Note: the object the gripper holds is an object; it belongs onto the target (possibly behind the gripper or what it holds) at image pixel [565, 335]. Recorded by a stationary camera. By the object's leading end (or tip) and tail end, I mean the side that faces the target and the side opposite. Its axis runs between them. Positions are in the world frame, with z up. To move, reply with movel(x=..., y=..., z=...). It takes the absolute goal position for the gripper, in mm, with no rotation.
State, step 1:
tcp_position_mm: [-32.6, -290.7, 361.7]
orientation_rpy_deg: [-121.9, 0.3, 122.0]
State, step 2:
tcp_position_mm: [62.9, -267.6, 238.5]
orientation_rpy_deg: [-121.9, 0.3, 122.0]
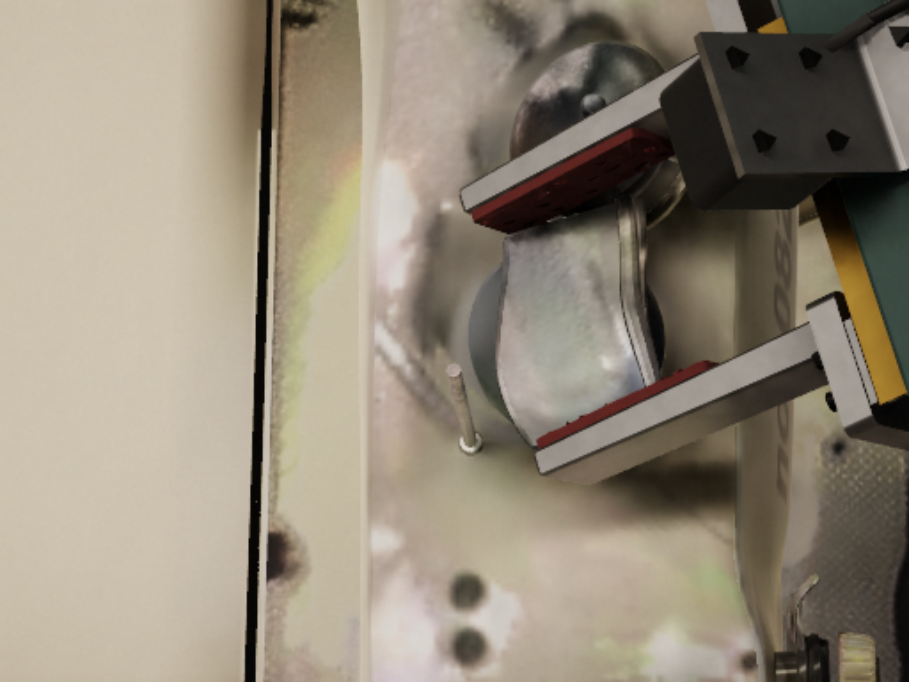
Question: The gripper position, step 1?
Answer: [-32.6, -290.7, 361.7]
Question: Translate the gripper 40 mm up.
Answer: movel(x=62.9, y=-267.6, z=278.5)
